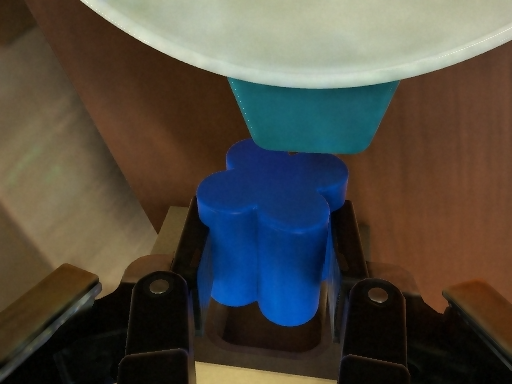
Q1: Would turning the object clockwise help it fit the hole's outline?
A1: No.
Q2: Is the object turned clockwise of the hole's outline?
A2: Yes.
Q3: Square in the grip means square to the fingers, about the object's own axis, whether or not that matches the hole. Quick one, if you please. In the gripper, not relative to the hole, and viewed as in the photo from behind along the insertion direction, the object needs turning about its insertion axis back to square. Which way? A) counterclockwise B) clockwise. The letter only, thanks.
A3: A
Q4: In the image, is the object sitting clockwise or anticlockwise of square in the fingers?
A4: clockwise
